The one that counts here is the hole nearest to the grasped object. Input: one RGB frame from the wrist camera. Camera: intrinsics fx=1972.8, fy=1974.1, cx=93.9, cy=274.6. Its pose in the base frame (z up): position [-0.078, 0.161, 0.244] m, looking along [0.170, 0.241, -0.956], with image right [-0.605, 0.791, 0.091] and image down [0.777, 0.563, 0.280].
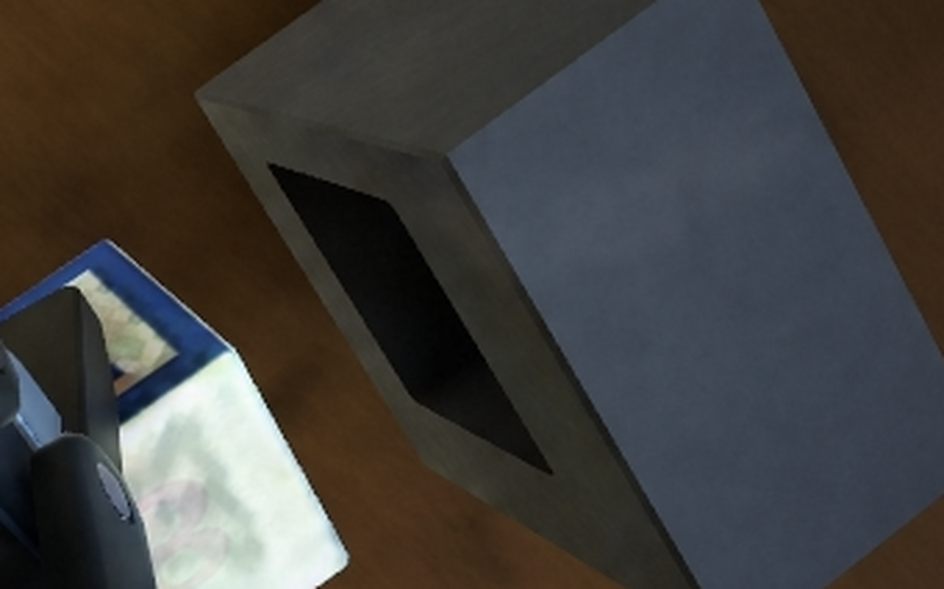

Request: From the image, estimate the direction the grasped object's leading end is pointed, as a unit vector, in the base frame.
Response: [-0.91, 0.36, -0.21]
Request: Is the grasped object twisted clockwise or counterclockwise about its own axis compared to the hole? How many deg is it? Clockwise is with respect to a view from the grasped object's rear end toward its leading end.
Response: 14 degrees clockwise
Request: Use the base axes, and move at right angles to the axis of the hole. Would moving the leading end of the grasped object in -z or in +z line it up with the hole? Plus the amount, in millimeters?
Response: 7.6 mm -z
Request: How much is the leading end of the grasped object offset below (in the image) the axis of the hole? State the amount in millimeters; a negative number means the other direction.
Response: -3.9
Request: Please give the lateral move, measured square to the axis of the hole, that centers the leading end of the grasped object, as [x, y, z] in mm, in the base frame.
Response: [4.1, 6.4, -7.6]
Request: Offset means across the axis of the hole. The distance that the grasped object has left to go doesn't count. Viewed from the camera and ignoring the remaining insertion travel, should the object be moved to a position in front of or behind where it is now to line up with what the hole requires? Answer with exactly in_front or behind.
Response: behind
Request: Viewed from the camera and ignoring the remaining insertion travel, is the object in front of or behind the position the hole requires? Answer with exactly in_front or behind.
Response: in_front
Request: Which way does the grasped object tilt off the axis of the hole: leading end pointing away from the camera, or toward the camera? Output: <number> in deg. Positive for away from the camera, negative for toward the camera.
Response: 1
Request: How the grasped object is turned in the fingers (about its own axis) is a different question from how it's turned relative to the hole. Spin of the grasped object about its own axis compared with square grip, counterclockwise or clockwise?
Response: clockwise
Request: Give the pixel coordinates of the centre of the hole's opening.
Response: (402, 311)
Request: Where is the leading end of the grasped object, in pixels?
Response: (227, 394)
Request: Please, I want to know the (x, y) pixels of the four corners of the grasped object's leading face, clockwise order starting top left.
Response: (105, 232), (236, 346), (356, 564), (220, 433)
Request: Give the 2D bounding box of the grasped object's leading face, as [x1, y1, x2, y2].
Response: [105, 232, 356, 564]
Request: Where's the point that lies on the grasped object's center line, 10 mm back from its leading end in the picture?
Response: (148, 451)
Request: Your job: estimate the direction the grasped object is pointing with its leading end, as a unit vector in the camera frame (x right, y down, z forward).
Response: [0.81, -0.57, 0.13]
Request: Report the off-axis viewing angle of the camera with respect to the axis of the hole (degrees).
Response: 76
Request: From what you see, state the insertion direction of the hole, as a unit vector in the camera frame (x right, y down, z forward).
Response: [0.81, -0.58, 0.12]
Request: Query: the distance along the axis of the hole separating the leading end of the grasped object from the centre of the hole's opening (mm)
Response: 22.2
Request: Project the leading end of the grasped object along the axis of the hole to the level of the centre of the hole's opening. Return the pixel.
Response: (398, 268)
